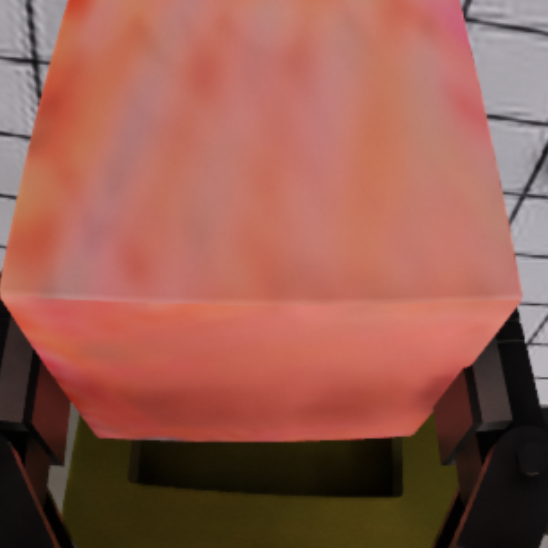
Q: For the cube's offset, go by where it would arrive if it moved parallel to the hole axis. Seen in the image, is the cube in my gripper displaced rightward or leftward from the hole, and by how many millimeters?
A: Leftward, 5 mm
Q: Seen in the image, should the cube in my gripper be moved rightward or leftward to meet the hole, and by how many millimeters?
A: Rightward, 5 mm
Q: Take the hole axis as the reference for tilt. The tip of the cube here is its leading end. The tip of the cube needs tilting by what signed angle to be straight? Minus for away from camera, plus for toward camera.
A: +7.1°
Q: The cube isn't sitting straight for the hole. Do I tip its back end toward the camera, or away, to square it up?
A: Away
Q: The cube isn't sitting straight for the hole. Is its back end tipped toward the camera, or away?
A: Toward
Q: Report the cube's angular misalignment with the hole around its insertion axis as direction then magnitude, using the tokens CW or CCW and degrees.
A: CCW 4.1
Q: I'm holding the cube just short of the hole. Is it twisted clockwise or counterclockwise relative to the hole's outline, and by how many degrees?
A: Counterclockwise, 4.1 degrees.
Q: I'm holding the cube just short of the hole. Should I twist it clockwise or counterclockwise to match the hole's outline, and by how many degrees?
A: Clockwise, 4.1 degrees.
